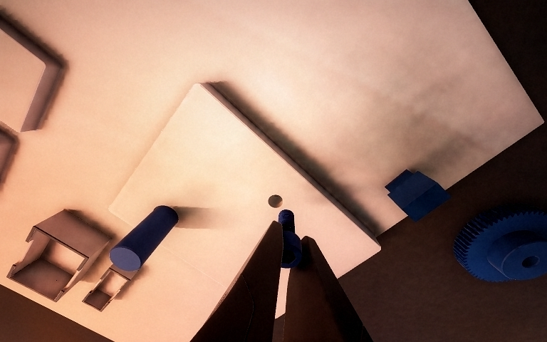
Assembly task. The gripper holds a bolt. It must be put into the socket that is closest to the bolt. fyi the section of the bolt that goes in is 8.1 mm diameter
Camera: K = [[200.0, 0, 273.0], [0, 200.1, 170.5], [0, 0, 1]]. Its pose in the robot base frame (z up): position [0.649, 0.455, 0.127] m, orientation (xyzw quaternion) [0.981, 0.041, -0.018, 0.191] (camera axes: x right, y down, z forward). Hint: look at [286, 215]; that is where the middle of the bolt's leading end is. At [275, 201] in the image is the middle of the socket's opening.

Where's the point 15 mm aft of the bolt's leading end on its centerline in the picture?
[286, 234]

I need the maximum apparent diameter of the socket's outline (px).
15

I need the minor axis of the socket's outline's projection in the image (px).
13

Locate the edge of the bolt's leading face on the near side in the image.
[286, 208]

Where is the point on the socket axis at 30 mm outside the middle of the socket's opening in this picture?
[273, 234]

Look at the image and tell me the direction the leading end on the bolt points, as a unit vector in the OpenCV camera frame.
[0.06, -0.36, 0.93]

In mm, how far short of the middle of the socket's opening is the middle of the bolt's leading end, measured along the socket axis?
18 mm

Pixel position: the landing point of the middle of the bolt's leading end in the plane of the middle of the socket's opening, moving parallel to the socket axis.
[285, 198]

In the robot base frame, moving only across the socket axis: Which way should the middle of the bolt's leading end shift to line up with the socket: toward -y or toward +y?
-y

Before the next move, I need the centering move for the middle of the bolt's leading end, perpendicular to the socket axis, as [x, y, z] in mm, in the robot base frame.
[-6.1, -2.7, 0.0]

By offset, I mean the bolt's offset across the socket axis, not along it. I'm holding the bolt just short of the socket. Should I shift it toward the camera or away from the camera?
I should shift it away from the camera.

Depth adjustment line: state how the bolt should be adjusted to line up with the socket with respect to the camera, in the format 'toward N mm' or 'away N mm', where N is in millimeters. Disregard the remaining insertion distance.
away 2 mm

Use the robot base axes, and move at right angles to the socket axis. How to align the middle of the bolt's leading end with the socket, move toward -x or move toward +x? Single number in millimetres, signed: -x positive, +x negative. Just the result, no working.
6

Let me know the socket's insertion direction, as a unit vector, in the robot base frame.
[0.00, 0.00, -1.00]

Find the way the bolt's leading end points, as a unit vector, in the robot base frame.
[0.01, -0.01, -1.00]

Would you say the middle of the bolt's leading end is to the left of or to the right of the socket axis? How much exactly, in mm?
6 mm right

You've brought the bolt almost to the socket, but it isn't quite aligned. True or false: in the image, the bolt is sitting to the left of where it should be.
False
